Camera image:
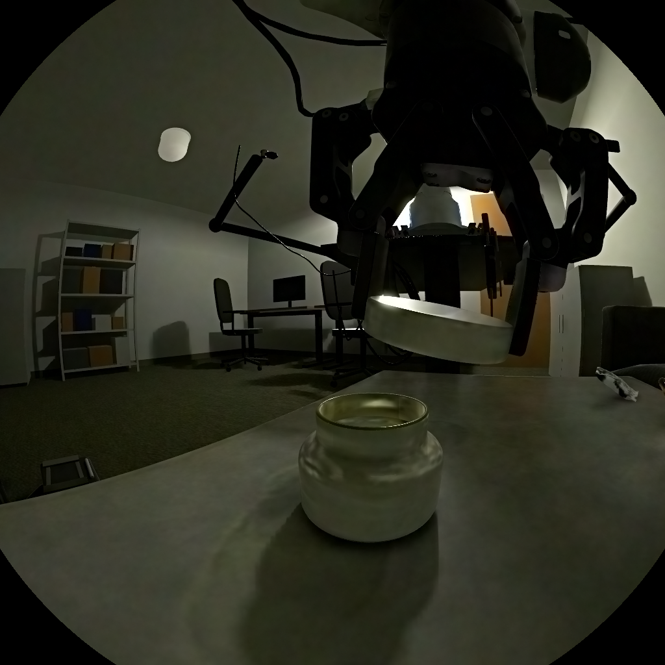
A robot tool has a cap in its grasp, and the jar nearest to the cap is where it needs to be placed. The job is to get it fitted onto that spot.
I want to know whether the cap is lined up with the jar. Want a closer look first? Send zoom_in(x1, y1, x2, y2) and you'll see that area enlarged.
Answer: zoom_in(250, 210, 640, 600)
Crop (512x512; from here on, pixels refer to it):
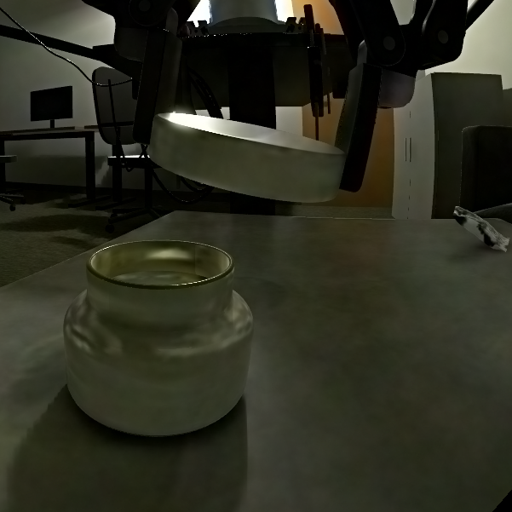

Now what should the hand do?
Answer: Swing the cap's upper end 10.7° left and 8.3° away from the camera, pivoting on its lower end. Move the cap 2.97 cm left and 1.89 cm away from the camera. Then slide it straight on.
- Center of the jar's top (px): x=160, y=258
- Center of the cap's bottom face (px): x=243, y=169
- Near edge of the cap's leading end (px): x=255, y=196
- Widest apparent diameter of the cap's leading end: 193 px
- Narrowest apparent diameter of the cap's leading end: 39 px
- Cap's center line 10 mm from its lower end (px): x=249, y=139
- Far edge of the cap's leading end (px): x=236, y=153
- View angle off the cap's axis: 79.4°
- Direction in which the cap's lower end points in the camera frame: [-0.13, 0.97, 0.23]
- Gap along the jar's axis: 3.69 cm
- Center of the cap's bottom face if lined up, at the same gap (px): x=160, y=166
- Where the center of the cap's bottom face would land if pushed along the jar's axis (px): x=239, y=276
